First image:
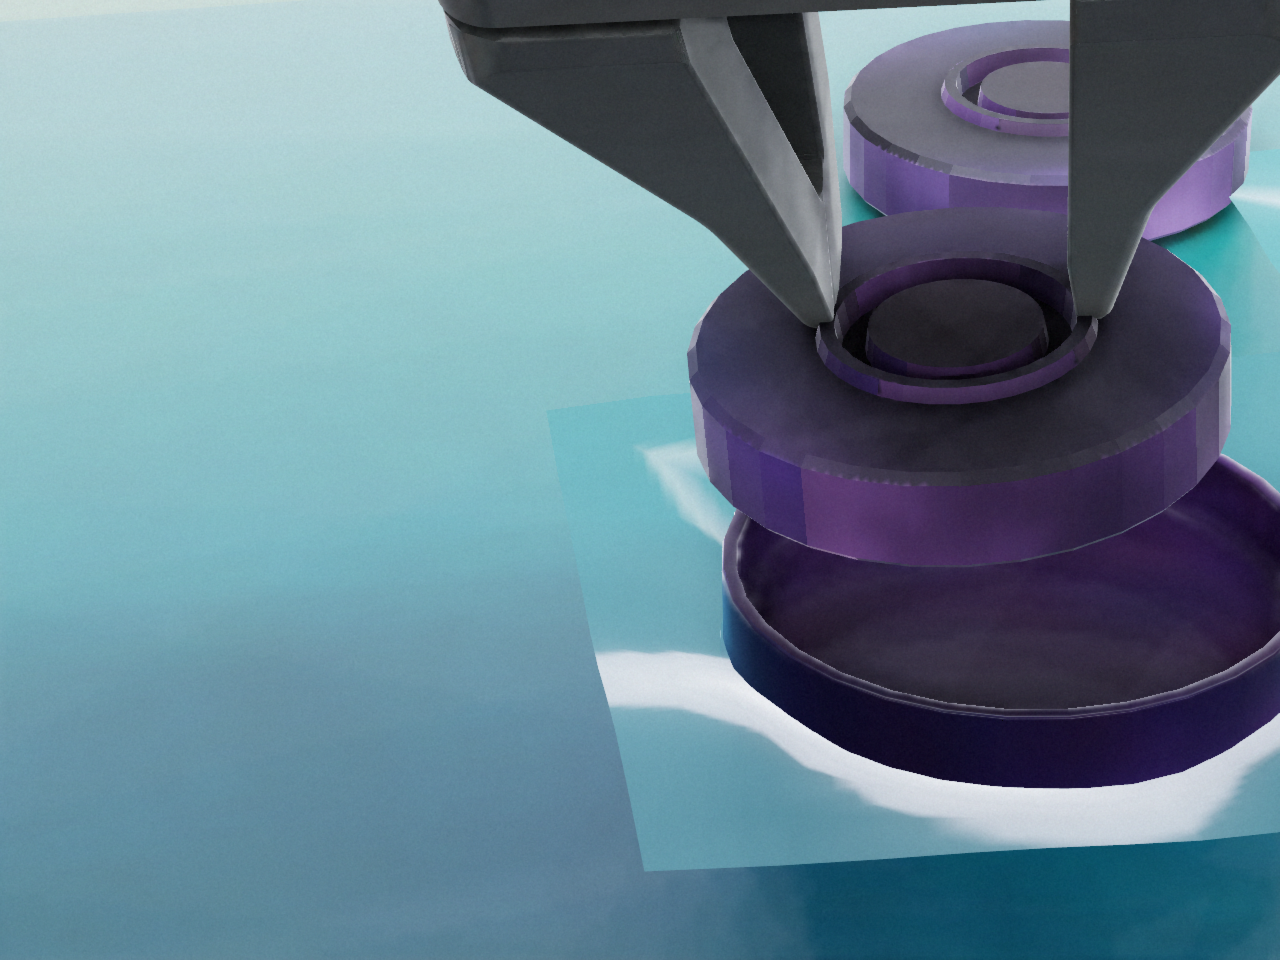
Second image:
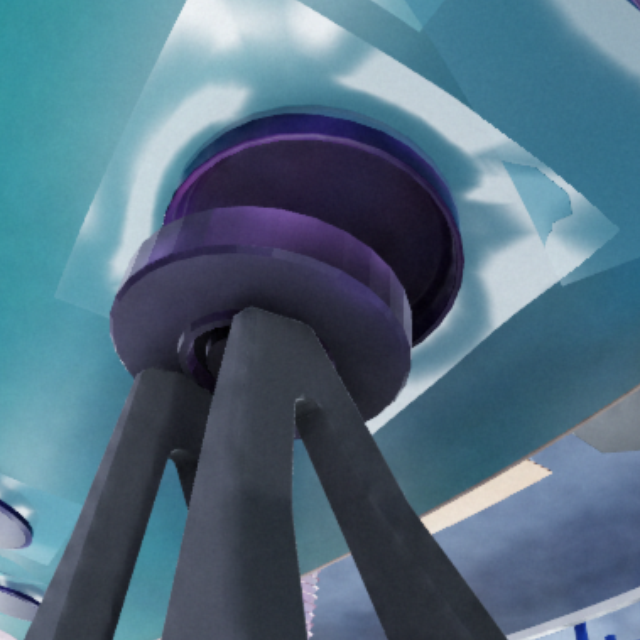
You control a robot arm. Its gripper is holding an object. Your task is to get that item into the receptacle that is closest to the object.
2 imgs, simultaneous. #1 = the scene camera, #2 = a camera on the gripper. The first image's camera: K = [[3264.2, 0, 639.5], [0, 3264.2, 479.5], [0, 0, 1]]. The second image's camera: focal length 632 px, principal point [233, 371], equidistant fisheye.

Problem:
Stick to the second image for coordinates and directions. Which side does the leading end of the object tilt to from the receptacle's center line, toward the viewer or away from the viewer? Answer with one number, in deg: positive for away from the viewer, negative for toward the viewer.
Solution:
-5
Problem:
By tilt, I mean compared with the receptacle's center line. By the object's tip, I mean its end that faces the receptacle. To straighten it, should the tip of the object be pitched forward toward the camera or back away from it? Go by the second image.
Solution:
The tip should be pitched back away from the camera.
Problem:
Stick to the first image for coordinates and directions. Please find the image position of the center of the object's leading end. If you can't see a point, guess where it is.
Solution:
[961, 431]
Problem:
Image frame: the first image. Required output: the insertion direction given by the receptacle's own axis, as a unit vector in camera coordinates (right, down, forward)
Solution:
[0.03, 0.87, 0.50]
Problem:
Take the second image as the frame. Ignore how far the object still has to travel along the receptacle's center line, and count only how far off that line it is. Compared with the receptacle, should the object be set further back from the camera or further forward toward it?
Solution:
Further forward
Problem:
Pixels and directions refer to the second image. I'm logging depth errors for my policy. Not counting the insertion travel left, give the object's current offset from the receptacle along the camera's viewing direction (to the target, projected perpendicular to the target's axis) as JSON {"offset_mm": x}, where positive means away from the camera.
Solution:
{"offset_mm": 3}
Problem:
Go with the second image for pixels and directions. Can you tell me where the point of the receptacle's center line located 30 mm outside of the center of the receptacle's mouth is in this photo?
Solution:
[292, 384]
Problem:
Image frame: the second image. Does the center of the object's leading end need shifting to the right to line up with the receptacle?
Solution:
yes
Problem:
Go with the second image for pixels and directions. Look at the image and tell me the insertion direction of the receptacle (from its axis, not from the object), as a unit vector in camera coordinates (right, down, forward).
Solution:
[0.18, -0.75, 0.64]
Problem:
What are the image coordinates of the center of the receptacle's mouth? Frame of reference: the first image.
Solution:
[1018, 550]
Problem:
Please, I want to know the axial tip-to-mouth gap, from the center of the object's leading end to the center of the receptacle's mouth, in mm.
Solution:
12
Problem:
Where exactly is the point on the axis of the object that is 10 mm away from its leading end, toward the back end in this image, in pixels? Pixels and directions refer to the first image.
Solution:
[957, 347]
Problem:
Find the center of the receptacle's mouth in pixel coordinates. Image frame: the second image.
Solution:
[309, 270]
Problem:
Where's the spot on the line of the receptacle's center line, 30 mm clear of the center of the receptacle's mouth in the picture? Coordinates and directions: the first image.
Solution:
[1026, 291]
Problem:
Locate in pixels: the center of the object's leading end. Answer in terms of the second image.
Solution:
[265, 313]
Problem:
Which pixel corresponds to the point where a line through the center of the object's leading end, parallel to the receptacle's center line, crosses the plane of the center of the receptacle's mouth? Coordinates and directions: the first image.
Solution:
[959, 528]
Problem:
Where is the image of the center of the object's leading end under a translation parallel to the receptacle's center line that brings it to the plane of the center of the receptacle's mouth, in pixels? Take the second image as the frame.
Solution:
[274, 273]
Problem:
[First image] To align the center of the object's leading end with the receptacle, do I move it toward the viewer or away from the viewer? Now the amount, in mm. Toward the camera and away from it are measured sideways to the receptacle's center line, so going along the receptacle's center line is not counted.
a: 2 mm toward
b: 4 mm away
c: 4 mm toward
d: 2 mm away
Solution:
c
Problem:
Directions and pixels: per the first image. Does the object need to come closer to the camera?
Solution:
Yes.
